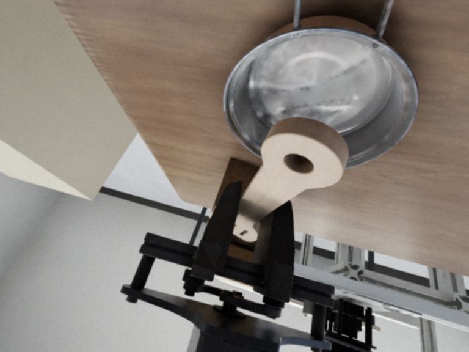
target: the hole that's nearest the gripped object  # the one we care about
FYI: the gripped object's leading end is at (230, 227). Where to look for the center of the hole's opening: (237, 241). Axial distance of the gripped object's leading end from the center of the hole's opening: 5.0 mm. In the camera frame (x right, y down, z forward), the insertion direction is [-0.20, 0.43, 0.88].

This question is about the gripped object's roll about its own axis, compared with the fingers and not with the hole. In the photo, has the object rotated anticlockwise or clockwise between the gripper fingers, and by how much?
It has rotated 13° clockwise between the fingers.
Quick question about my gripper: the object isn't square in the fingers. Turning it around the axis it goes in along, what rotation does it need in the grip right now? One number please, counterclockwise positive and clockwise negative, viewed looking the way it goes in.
13°
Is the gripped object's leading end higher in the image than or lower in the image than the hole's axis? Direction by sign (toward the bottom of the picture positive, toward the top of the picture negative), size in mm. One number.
-11
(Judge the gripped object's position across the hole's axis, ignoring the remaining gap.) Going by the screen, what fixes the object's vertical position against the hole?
Bring it lower
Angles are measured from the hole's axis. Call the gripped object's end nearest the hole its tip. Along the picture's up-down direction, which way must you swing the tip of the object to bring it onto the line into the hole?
Downward
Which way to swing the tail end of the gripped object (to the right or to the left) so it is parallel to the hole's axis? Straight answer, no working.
Right
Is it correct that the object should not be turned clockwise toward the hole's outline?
Yes
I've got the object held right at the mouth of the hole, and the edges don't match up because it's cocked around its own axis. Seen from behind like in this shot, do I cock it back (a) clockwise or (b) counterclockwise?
b
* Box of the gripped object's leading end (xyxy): [210, 214, 249, 241]
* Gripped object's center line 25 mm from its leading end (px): (235, 222)
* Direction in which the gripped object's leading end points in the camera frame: [-0.17, 0.37, 0.91]
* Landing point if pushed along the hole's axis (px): (229, 229)
